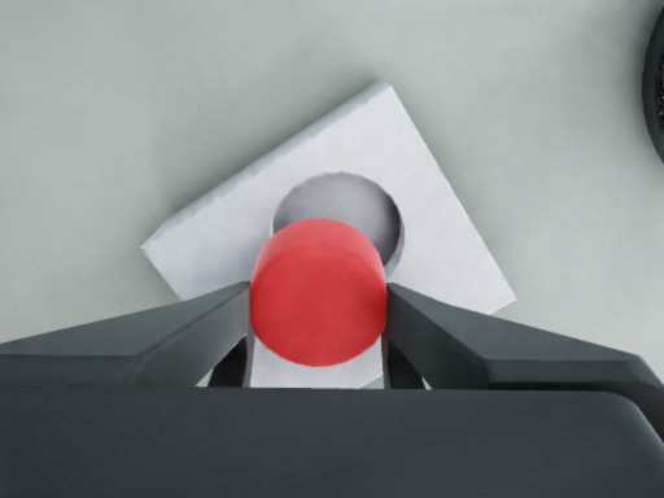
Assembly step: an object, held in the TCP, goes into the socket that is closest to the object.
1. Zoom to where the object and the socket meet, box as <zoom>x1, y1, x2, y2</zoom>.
<zoom>220, 110, 500, 390</zoom>
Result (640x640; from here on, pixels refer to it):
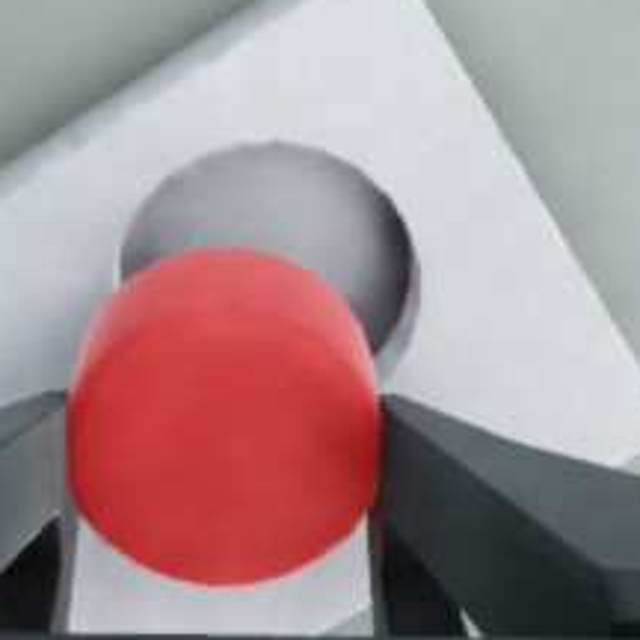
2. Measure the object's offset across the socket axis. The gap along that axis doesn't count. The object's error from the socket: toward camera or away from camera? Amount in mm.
Away from camera, 6.4 mm.
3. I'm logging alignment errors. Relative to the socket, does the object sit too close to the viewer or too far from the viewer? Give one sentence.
It sits too far from the viewer.
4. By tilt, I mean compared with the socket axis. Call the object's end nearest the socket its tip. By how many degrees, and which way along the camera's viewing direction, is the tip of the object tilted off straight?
6° toward the camera
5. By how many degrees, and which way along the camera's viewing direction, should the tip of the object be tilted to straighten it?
6° away from the camera
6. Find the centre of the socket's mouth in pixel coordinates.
(266, 293)
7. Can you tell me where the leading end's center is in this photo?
(225, 385)
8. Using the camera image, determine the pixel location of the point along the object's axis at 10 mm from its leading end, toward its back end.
(223, 432)
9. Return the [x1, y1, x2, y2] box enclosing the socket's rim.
[111, 140, 420, 437]
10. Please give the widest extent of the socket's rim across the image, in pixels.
311
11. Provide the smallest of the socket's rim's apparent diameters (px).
296
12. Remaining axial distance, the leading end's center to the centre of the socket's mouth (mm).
11.2 mm
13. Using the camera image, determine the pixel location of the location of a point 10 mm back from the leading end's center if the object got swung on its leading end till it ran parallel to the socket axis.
(224, 422)
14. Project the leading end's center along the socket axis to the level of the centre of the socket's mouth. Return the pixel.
(226, 349)
